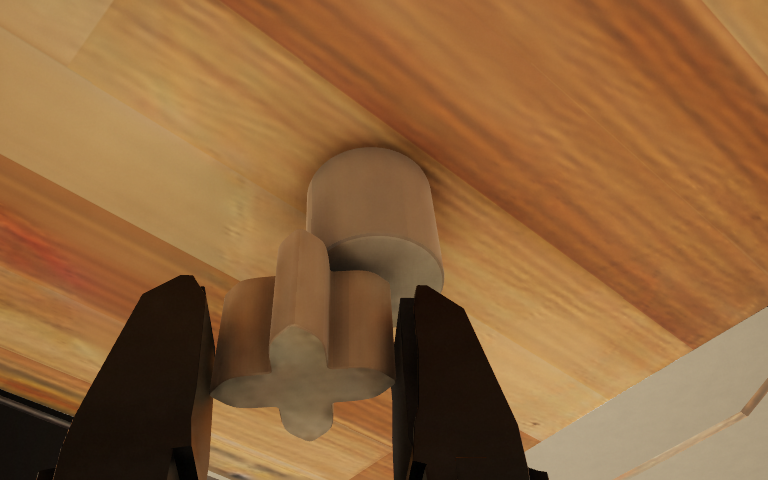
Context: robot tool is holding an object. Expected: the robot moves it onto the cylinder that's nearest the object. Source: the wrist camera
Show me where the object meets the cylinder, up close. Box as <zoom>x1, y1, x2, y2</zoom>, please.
<zoom>70, 40, 510, 480</zoom>
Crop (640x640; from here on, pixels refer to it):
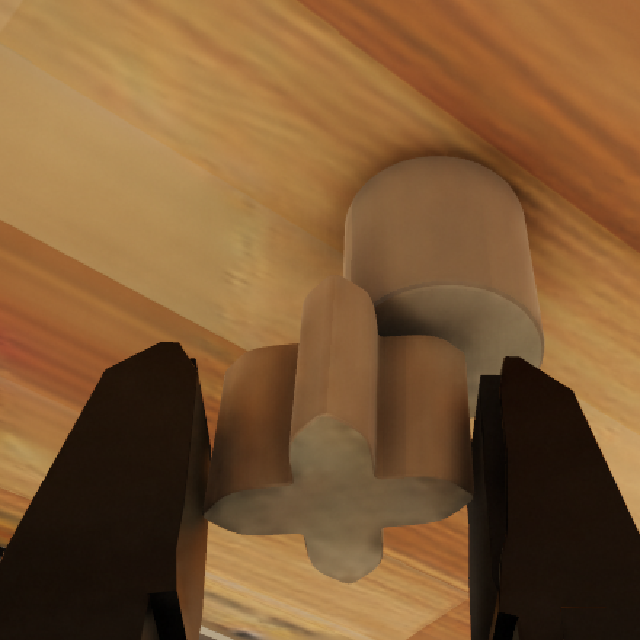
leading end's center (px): [345, 364]
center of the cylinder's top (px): [444, 358]
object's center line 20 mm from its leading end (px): [339, 478]
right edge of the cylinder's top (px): [545, 355]
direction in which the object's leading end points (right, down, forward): [-0.04, -0.67, 0.75]
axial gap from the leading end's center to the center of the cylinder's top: 2.2 mm
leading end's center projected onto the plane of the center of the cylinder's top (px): [345, 353]
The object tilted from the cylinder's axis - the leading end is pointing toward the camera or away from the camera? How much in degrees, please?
away, 1°
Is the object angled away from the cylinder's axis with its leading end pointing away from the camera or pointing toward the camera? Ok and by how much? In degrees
away, 1°
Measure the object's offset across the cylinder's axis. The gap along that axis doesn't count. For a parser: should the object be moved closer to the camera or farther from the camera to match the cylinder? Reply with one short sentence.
It should be moved farther from the camera.
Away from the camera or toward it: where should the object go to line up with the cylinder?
Away from it
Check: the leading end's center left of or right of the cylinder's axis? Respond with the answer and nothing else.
left
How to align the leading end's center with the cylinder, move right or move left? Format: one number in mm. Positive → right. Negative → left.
13.8
